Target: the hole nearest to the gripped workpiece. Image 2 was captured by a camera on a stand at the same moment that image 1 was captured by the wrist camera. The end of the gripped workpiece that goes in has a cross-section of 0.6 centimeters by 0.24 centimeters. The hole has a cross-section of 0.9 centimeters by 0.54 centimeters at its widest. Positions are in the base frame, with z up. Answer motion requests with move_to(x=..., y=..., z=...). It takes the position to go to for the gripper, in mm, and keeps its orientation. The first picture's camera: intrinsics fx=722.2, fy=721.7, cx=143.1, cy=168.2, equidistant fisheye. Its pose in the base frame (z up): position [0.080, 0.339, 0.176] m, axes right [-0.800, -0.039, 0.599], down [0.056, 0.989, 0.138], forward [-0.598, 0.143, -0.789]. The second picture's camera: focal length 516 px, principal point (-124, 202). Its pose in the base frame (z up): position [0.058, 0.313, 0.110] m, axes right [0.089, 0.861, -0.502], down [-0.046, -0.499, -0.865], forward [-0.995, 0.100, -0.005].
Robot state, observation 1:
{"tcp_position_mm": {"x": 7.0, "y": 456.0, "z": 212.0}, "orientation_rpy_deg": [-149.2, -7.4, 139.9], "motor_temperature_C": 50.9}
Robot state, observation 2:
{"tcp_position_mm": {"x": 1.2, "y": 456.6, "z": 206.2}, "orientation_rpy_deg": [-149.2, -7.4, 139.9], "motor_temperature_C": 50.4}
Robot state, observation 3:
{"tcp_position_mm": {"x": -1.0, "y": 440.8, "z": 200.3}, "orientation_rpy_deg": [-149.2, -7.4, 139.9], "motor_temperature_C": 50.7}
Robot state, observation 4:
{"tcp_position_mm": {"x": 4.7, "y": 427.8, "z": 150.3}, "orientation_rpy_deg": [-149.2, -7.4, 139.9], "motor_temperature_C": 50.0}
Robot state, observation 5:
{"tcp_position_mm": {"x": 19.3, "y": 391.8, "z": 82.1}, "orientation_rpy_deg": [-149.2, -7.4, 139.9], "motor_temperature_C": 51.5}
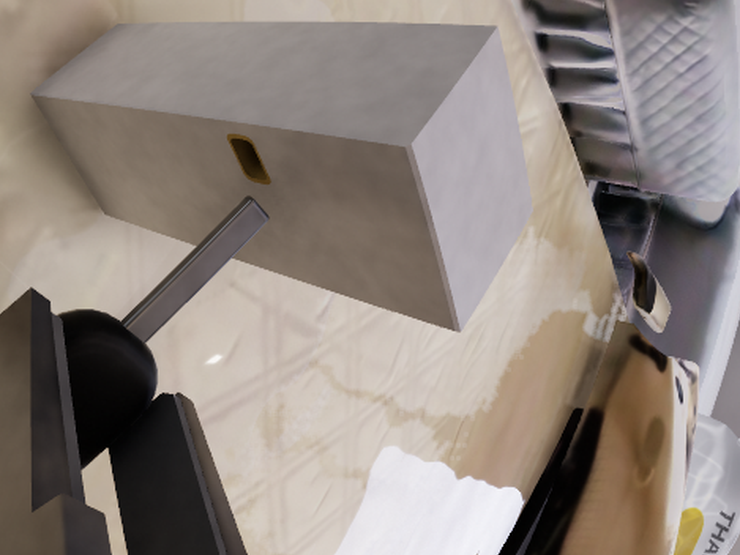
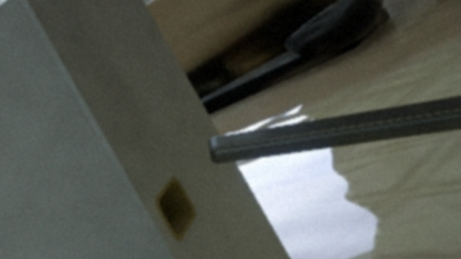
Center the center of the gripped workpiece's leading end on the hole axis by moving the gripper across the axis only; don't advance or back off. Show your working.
Now at {"x": 19.3, "y": 391.8, "z": 82.1}
Move by {"x": 3.0, "y": -4.1, "z": -4.5}
x: 19.3 + 3.0 = 22.3
y: 391.8 - 4.1 = 387.7
z: 82.1 - 4.5 = 77.6
Answer: move_to(x=22.3, y=387.7, z=77.6)
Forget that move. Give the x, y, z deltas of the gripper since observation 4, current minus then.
{"x": 14.6, "y": -36.0, "z": -68.2}
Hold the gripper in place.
move_to(x=19.3, y=391.8, z=82.1)
